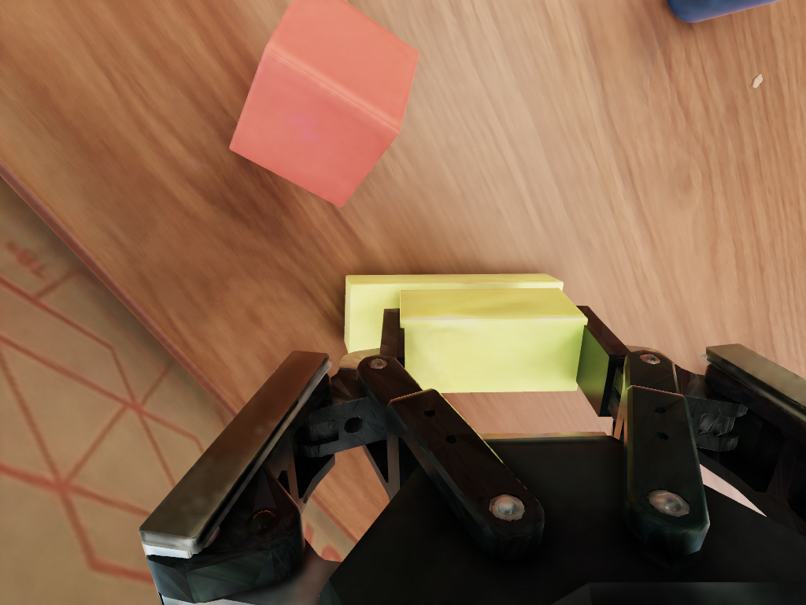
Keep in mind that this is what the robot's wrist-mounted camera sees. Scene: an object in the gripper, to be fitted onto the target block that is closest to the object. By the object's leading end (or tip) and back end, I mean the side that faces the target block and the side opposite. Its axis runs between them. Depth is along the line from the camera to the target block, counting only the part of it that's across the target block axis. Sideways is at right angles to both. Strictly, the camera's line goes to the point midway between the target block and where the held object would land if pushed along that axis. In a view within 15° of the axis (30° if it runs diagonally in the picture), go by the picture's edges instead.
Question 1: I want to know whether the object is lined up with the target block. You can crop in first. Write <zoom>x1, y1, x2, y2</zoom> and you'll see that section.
<zoom>250, 155, 700, 605</zoom>
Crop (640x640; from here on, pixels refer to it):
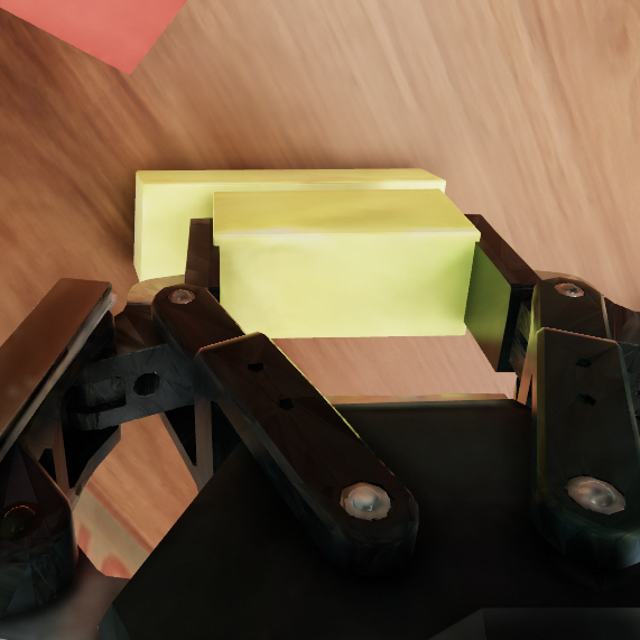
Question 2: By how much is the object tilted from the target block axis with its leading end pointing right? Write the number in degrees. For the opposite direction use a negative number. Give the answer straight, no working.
12
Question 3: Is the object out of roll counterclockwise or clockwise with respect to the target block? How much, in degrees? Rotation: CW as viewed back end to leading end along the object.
Counterclockwise, 5°
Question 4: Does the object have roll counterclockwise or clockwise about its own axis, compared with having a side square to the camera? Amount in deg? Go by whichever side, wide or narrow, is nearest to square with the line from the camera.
Clockwise, 20°
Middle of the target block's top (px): x=299, y=231
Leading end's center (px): x=324, y=236
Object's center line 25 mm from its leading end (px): x=340, y=281
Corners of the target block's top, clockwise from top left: x=142, y=183, x=448, y=179, x=430, y=271, x=139, y=286
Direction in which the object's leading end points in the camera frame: [0.00, -0.39, 0.92]
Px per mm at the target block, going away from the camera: 3.1
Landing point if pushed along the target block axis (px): x=312, y=224
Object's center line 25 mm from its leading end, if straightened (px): x=365, y=275
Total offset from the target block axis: 4.3 mm
